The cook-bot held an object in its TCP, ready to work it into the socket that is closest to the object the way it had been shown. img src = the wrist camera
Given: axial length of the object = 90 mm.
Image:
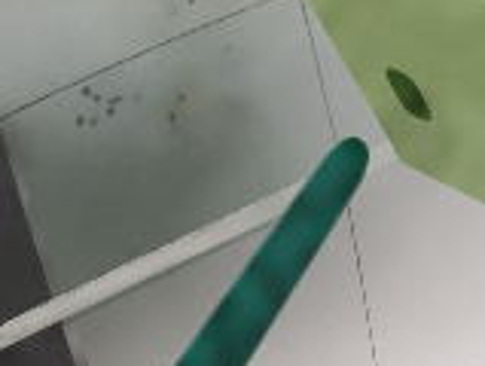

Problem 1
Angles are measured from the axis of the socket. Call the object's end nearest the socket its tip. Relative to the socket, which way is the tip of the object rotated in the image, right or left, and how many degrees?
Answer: Left, 8 degrees
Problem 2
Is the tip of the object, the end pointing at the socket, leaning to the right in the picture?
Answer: No
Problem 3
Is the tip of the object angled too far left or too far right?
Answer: Too far left
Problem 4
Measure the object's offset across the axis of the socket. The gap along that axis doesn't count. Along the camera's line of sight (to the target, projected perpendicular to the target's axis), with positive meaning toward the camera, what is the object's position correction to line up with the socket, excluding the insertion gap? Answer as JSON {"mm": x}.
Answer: {"mm": 2}
